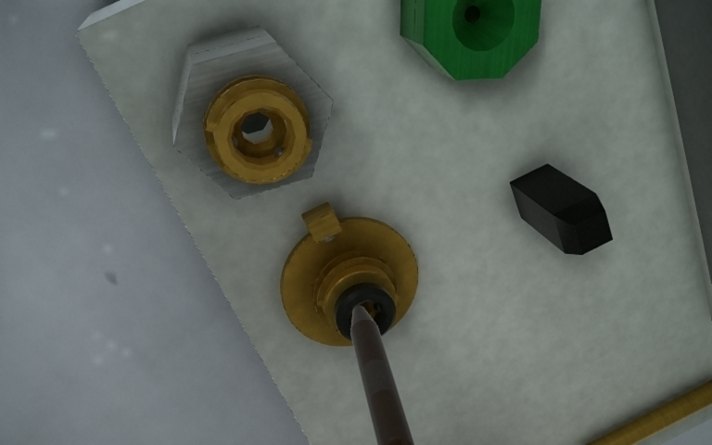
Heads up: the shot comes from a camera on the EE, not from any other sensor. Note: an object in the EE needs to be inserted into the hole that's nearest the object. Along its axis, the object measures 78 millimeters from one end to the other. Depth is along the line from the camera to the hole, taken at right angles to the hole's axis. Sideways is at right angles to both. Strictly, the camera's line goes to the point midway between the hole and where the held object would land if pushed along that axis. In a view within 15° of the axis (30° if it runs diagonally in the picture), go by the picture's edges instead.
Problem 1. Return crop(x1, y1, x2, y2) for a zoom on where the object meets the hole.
crop(270, 240, 410, 380)
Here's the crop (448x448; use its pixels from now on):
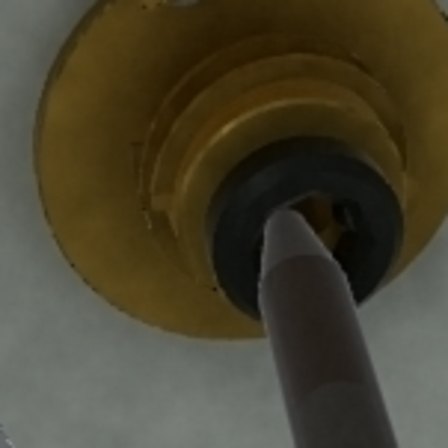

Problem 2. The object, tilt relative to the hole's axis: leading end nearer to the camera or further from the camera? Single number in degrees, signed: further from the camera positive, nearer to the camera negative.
-1

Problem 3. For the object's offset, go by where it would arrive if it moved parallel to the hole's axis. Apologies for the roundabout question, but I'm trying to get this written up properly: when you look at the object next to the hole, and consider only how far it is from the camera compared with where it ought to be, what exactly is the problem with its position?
It's too close to the camera

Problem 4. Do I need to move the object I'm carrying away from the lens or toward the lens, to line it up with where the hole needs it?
I need to move it away from the lens.

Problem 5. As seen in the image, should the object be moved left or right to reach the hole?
Right

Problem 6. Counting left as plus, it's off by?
1.2 mm

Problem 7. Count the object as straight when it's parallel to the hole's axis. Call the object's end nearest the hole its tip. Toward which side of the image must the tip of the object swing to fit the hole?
Left

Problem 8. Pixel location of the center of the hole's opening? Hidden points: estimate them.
(312, 248)

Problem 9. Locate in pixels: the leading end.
(284, 224)

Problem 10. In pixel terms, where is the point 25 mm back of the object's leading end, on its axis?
(331, 392)

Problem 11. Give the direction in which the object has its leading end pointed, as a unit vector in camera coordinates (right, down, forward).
[-0.14, -0.42, 0.90]

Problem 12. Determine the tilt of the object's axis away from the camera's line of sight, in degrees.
33 degrees

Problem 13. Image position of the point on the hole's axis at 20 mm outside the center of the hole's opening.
(372, 364)

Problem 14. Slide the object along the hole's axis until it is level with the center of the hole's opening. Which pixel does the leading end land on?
(277, 210)

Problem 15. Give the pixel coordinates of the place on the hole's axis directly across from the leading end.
(319, 262)
